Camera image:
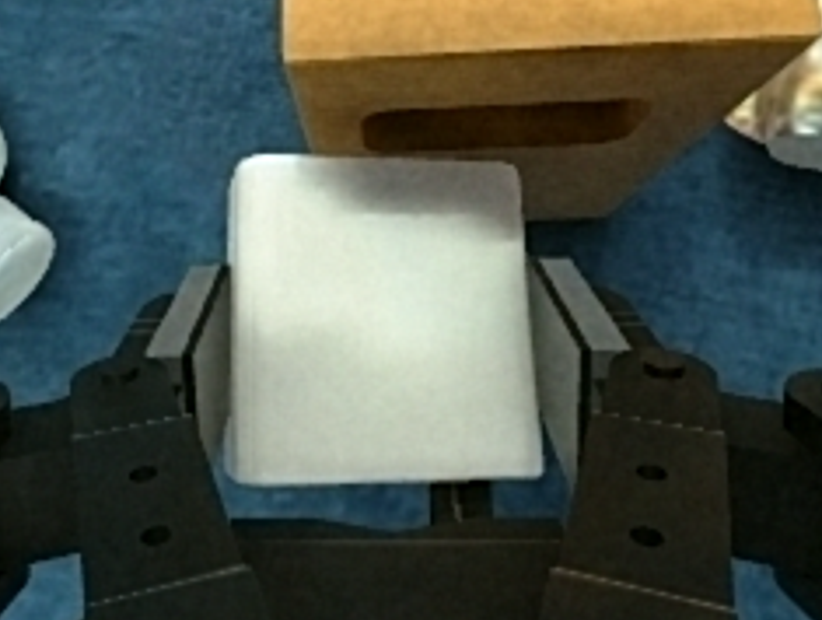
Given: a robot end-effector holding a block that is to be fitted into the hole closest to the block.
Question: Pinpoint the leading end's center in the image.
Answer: [369, 175]

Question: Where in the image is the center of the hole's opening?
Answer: [499, 128]

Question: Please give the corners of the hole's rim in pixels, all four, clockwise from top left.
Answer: [359, 111], [664, 97], [622, 143], [363, 154]

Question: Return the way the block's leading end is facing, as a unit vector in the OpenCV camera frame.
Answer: [-0.01, -0.95, 0.30]

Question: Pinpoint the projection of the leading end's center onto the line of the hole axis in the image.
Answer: [503, 170]

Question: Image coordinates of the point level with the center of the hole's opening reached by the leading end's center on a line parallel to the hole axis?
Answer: [368, 133]

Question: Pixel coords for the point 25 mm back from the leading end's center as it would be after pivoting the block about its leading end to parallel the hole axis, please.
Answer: [376, 315]

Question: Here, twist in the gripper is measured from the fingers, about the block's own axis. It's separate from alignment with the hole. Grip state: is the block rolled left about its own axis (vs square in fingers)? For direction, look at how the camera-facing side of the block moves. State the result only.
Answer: No

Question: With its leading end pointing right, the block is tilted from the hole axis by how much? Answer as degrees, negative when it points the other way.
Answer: 1

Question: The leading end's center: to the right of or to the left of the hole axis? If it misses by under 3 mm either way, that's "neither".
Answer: Left

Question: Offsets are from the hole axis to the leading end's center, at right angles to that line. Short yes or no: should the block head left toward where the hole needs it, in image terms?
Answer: No

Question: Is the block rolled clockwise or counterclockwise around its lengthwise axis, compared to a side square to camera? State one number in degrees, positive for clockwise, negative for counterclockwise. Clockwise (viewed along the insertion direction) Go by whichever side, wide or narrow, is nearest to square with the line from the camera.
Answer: 14

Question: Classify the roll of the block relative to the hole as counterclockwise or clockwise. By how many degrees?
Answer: 15° clockwise

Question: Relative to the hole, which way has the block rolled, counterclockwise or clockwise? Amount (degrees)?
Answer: 15° clockwise
